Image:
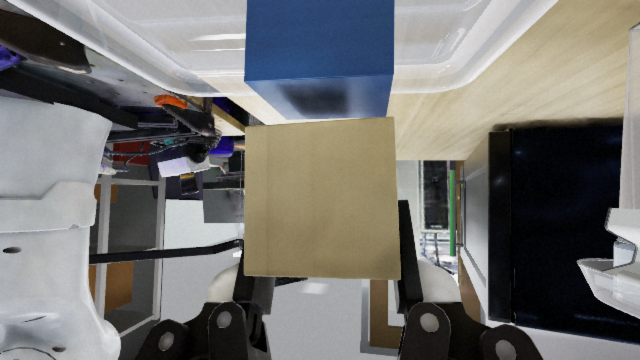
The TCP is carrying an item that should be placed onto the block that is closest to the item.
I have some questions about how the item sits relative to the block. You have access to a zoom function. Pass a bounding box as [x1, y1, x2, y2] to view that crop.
[140, 20, 470, 350]
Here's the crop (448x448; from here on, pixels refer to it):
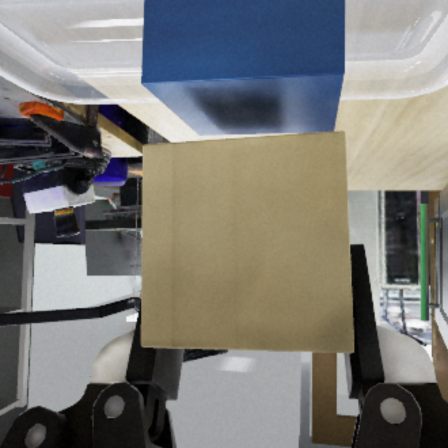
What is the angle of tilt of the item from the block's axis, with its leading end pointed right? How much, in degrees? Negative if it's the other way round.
-2
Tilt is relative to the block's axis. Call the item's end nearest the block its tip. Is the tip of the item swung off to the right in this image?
No.
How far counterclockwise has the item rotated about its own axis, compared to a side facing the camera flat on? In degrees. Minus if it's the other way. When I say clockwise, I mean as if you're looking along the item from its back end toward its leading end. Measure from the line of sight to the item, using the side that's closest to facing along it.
8
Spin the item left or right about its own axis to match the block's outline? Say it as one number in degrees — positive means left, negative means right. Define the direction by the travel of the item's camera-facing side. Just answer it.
0
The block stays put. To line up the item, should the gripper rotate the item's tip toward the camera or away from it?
Rotate the tip 3° toward the camera.
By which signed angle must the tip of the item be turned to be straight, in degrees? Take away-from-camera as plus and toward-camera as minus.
-3°
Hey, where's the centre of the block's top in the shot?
[253, 112]
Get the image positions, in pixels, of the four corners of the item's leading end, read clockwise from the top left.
[141, 143], [345, 129], [334, 174], [200, 180]
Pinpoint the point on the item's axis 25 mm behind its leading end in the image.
[256, 242]
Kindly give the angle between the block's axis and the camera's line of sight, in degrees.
72 degrees
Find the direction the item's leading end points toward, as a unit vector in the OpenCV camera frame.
[-0.02, -1.00, 0.10]
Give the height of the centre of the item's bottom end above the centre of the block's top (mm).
16 mm
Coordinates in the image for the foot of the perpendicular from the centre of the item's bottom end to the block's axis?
[252, 162]
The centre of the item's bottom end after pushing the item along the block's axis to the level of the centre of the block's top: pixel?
[255, 111]
